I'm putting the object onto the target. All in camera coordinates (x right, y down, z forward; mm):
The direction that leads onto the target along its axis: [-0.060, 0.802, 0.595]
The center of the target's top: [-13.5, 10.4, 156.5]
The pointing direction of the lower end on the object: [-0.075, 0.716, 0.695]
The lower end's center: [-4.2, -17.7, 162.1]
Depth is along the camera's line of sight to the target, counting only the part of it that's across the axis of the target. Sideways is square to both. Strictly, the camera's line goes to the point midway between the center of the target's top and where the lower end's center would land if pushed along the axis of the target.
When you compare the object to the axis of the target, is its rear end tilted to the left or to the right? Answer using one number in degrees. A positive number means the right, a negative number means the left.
+1
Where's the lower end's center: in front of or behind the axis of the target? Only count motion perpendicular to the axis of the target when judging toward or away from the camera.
behind
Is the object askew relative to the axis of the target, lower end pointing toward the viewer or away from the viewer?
away
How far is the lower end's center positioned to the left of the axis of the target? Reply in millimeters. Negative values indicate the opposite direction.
-8.7
